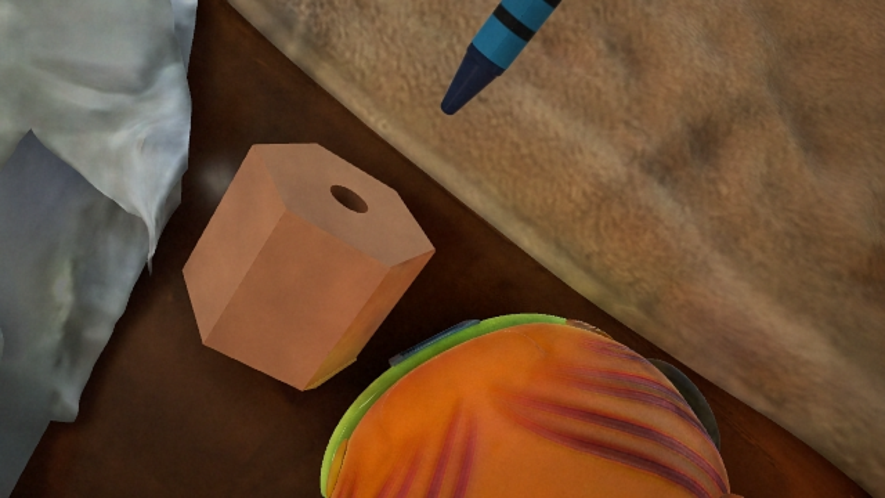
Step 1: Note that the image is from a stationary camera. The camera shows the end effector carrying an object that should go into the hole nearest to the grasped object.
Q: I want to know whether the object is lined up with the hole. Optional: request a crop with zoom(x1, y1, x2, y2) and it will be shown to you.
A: zoom(250, 0, 670, 420)
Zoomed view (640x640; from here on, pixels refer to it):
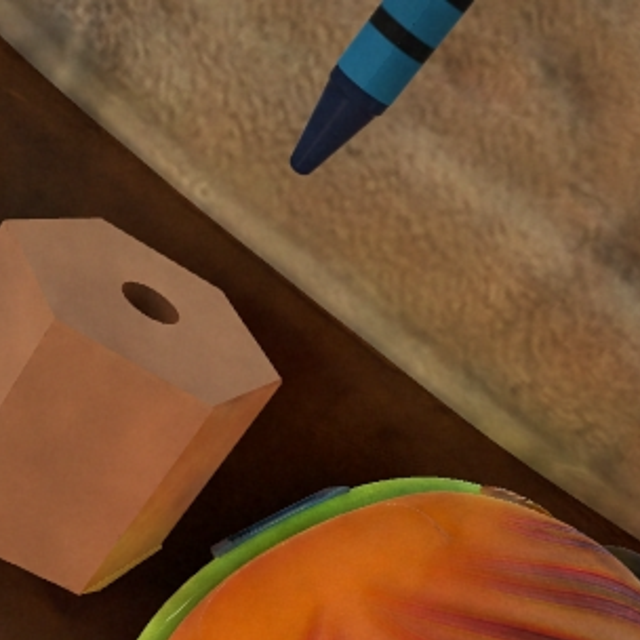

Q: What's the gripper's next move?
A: Tilt the object's tail end 3 deg to the left and 4 deg away from the viewer, pivoting on its leading end. Shift the object 5.8 mm to the left and 9.1 mm away from the viewer. Then guide it straight in.

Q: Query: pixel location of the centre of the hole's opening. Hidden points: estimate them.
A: [150, 302]

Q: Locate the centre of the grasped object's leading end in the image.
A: [296, 170]

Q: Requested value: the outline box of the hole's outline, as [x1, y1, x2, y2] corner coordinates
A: [121, 281, 179, 324]

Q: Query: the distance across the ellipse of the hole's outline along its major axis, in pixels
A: 67 px

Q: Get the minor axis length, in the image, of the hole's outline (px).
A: 26 px

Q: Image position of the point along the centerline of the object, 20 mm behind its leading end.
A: [408, 26]

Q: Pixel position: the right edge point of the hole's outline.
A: [179, 321]

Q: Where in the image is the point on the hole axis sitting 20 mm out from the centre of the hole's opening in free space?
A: [231, 180]

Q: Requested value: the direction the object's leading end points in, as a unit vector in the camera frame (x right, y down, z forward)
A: [-0.60, 0.68, 0.42]

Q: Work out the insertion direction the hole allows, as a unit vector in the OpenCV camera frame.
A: [-0.56, 0.74, 0.37]

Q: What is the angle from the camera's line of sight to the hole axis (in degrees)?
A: 67 deg

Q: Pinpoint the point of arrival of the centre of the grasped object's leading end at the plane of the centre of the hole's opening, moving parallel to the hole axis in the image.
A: [173, 351]
